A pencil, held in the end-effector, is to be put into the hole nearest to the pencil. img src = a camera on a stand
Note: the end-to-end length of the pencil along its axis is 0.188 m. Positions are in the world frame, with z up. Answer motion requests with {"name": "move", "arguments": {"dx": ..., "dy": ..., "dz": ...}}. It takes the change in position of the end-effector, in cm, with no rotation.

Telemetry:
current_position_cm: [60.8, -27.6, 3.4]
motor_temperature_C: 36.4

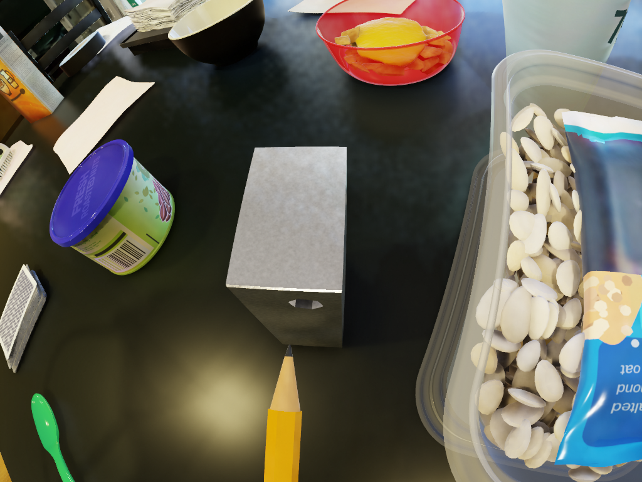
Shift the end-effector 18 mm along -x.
{"name": "move", "arguments": {"dx": -1.8, "dy": 0.0, "dz": 0.0}}
